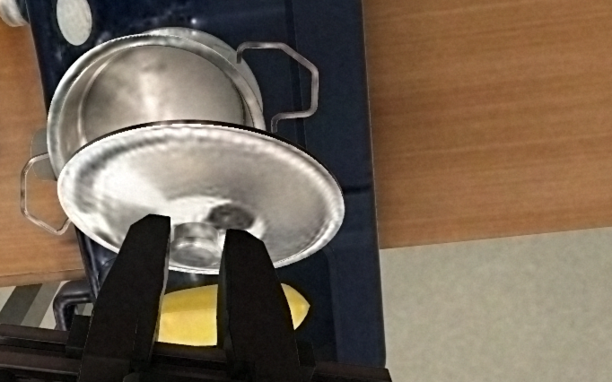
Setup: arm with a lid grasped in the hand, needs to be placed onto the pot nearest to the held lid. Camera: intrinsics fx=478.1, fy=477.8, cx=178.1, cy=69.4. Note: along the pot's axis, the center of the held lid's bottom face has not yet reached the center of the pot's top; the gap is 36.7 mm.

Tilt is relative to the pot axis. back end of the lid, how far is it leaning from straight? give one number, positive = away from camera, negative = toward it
+33°
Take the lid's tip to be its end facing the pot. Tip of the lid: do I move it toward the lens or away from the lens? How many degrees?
Away from the lens, 33°
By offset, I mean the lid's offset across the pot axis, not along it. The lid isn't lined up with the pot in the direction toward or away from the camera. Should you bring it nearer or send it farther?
Nearer
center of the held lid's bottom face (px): [198, 208]
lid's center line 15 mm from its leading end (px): [195, 251]
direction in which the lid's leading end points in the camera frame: [0.09, -0.70, 0.71]
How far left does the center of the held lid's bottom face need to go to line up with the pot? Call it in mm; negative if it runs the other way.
+21.3
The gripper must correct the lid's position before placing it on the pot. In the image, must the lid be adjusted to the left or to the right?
To the left
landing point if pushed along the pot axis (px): [201, 166]
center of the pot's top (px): [153, 145]
